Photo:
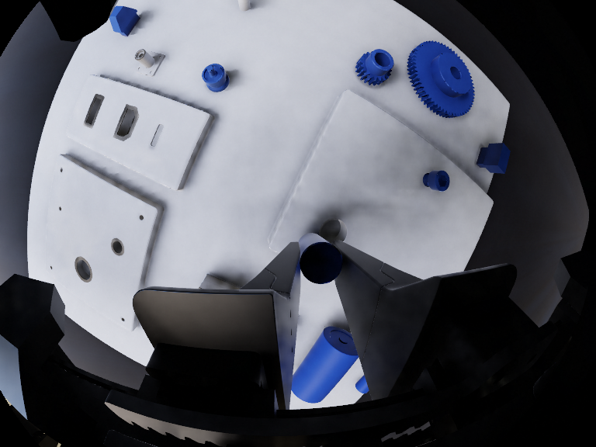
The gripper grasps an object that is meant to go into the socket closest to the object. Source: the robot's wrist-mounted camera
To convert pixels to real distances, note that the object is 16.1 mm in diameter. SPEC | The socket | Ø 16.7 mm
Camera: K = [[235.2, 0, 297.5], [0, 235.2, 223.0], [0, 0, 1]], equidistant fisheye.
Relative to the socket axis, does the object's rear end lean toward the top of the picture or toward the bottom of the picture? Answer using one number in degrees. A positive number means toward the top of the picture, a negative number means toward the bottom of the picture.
10

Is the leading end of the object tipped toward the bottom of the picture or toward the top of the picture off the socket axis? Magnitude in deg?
10 degrees down

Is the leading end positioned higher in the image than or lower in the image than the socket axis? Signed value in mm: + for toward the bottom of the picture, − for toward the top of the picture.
7

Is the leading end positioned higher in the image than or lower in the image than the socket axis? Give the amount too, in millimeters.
7 mm lower

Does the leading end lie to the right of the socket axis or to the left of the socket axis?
Left

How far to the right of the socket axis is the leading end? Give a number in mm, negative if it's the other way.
-13

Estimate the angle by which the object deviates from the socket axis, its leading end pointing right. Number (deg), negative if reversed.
4

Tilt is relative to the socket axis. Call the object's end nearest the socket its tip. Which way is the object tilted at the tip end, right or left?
Right
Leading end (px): (311, 246)
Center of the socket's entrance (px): (333, 232)
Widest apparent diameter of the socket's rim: 29 px
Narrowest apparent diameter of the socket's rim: 27 px
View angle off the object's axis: 9 degrees
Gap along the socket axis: 2 mm
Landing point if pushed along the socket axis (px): (310, 245)
